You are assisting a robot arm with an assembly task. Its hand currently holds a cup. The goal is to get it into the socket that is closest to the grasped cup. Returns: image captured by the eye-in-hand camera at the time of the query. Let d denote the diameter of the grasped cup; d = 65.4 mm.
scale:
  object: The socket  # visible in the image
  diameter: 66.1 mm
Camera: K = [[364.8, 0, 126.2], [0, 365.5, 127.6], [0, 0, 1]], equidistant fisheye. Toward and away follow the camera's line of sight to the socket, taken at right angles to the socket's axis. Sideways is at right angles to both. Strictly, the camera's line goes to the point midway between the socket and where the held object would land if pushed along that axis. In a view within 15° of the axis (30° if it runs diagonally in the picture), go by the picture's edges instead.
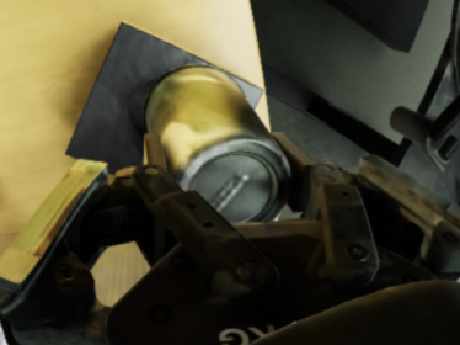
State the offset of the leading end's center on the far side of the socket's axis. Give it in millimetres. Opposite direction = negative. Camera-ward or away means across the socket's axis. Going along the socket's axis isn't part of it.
-5.7
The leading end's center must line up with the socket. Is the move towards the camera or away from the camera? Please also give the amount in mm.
Away, 5.7 mm
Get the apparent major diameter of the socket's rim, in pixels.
97 px
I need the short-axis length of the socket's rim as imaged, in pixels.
92 px
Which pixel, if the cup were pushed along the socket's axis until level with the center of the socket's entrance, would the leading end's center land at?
[192, 106]
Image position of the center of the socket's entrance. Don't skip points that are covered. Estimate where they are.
[175, 121]
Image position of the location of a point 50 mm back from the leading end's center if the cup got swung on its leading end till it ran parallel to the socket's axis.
[210, 144]
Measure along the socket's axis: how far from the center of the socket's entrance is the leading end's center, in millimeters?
Hard to tell from this far: roughly 2 to 28 mm. A closer look would help.
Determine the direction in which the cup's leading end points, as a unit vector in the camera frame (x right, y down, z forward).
[0.02, -0.35, 0.94]
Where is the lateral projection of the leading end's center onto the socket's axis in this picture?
[177, 132]
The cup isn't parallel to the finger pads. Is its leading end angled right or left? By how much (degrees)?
0 degrees
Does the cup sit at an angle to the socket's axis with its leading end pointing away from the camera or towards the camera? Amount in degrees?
Towards, 3 degrees
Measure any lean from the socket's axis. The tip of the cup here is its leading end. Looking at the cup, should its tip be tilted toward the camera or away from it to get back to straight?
away
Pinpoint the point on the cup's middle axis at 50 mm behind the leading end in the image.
[212, 149]
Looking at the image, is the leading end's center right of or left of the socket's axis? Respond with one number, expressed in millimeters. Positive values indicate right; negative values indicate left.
14.2
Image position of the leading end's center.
[196, 115]
